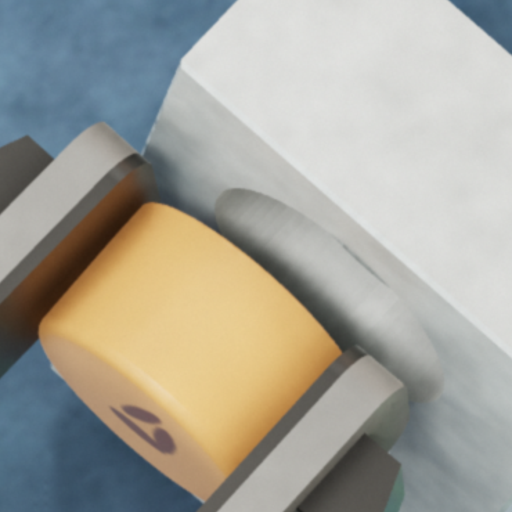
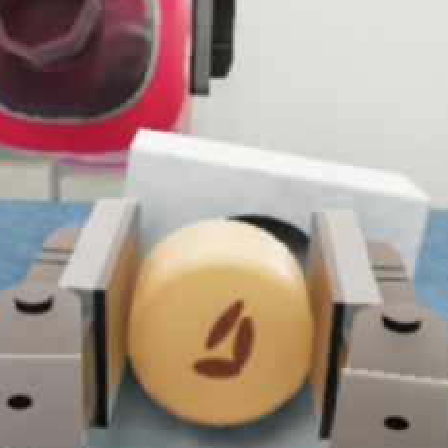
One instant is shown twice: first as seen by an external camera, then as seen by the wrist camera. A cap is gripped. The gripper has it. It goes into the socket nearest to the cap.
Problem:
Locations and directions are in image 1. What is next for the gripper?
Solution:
Swing the cap's tail end 5° to the near side, pivoting on its leading end. Move the cap 6 mm right. Then guide it straight in.
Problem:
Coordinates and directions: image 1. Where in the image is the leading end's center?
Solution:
(249, 299)
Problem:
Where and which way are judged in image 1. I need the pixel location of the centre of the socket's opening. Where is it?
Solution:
(328, 296)
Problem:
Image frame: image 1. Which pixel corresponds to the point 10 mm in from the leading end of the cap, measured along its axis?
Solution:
(188, 368)
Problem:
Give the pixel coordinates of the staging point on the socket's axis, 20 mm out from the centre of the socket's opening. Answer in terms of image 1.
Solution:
(206, 429)
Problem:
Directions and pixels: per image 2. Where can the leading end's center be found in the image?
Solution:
(220, 301)
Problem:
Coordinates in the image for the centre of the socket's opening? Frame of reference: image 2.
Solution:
(250, 300)
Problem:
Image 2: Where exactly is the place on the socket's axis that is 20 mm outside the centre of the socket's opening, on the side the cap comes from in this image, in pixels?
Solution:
(256, 339)
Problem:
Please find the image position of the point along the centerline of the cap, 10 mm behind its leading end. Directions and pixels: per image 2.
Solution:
(220, 325)
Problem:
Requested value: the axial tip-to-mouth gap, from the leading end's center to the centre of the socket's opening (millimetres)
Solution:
6
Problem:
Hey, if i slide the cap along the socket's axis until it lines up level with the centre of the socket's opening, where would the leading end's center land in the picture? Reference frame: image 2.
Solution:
(219, 290)
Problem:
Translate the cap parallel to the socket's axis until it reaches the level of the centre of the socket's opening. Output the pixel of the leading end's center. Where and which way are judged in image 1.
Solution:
(288, 257)
